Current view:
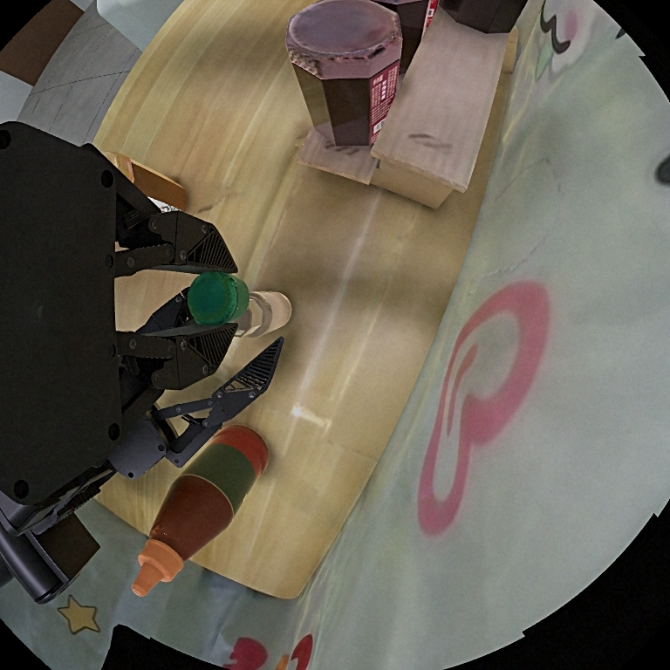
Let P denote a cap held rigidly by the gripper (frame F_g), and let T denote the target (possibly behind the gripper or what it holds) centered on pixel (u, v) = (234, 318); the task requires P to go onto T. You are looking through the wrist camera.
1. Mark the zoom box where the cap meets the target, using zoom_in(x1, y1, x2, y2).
zoom_in(130, 200, 280, 350)
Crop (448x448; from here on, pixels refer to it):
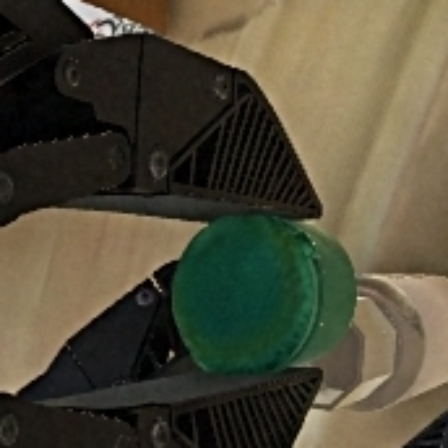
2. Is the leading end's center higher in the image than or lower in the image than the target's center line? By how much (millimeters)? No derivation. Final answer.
14.8 mm higher
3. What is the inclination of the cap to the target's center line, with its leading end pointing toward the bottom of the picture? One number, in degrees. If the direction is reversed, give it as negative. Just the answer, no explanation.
0
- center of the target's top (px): (312, 354)
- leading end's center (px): (292, 293)
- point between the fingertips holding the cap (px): (269, 294)
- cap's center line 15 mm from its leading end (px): (262, 294)
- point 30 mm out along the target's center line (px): (254, 367)
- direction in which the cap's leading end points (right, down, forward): [0.10, -0.13, 0.99]
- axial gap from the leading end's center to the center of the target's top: 5.4 mm
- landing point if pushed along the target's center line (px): (302, 292)
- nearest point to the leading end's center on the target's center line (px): (303, 356)
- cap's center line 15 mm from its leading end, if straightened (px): (262, 294)
